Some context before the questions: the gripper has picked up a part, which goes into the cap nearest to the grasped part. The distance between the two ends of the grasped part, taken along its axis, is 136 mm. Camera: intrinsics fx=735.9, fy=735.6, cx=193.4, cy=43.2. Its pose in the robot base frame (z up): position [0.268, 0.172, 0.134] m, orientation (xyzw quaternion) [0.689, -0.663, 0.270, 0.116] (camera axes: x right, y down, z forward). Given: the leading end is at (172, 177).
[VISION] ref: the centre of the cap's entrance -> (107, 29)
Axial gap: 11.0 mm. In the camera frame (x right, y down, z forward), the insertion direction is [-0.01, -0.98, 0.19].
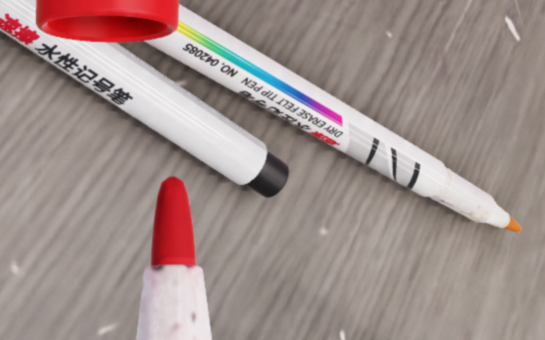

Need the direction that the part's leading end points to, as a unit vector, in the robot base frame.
[0.98, -0.10, -0.16]

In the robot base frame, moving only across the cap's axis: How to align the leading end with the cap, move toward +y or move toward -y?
+y

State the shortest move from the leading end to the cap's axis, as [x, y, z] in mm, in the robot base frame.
[-0.1, 6.9, 2.1]

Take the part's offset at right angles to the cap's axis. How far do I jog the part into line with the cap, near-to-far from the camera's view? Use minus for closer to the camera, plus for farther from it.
-5.1 mm

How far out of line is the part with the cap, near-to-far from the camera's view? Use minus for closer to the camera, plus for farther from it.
+5.1 mm

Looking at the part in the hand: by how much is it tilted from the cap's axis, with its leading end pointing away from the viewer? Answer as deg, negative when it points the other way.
13

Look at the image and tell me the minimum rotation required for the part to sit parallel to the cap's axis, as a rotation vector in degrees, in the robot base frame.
[0, -11, 6]
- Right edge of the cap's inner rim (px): (167, 30)
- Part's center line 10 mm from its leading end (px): (173, 308)
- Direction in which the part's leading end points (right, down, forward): [-0.02, -0.92, 0.40]
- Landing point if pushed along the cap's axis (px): (172, 42)
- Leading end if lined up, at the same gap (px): (105, 176)
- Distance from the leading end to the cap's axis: 7.2 mm
